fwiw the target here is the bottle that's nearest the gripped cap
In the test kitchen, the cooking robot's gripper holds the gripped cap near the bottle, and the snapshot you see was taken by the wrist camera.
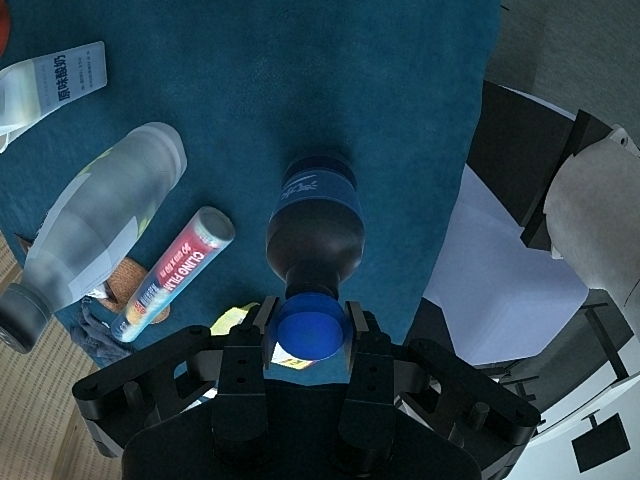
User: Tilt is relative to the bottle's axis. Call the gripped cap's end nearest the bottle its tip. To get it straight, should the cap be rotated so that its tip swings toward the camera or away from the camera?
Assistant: Toward the camera
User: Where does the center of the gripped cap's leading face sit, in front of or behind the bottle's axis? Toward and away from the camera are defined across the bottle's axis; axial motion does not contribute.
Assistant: behind
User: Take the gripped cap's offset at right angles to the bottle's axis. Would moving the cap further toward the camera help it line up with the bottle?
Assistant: Yes
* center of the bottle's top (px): (311, 299)
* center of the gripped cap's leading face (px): (311, 320)
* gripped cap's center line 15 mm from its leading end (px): (310, 336)
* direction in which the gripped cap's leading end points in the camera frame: [0.00, -0.29, 0.96]
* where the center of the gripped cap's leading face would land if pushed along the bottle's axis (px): (311, 308)
